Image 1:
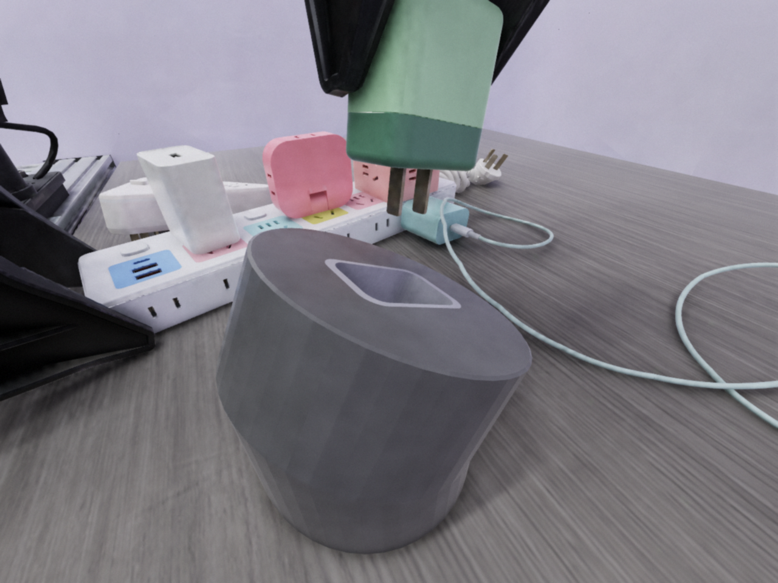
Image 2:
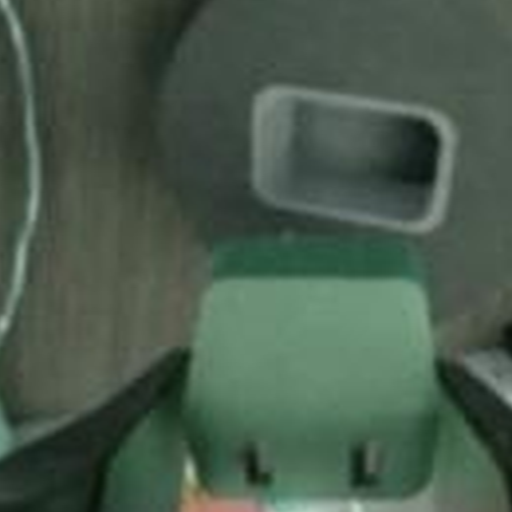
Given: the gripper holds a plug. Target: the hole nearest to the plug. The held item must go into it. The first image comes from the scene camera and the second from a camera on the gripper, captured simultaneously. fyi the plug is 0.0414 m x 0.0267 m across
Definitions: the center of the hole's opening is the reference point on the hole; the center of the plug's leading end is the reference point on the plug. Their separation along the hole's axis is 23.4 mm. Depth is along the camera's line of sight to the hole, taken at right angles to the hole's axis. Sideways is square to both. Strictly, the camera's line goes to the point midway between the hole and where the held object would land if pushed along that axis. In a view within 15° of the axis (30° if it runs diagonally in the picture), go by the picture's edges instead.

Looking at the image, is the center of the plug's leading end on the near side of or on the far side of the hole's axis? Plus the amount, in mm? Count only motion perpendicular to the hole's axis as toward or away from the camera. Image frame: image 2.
8.6 mm to the far side
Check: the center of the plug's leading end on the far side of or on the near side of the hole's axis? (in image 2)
Far side
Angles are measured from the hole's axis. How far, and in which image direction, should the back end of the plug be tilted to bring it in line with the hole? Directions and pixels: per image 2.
17° to the left
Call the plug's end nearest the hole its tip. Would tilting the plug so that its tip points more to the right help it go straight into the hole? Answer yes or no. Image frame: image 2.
yes
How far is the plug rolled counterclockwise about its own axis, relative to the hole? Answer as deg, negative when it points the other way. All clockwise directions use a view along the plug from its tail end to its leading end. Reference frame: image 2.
3
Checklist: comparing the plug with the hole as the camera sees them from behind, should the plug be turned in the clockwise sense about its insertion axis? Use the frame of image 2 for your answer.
Yes
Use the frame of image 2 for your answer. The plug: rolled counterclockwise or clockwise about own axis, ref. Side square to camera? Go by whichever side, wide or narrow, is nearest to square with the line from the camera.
Counterclockwise
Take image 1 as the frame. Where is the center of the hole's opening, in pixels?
x=397, y=284
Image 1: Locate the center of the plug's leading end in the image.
x=406, y=213
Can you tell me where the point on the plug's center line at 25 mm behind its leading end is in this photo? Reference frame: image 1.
x=416, y=136
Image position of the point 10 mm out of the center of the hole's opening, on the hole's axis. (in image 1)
x=408, y=259
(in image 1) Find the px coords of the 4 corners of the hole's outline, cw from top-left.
x=328, y=260, x=411, y=272, x=459, y=305, x=374, y=302
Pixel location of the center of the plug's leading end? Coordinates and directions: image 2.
x=318, y=239
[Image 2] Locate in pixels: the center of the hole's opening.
x=348, y=160
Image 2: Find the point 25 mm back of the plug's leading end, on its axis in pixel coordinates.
x=315, y=316
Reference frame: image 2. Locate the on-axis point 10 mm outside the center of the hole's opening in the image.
x=337, y=176
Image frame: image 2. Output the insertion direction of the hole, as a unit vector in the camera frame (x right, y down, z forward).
[0.26, -0.51, 0.82]
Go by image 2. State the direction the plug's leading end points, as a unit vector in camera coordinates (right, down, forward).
[0.00, -0.64, 0.77]
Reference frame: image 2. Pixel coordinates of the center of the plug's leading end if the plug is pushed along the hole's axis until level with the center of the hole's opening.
x=344, y=194
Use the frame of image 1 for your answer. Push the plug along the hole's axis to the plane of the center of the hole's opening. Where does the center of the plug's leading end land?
x=382, y=272
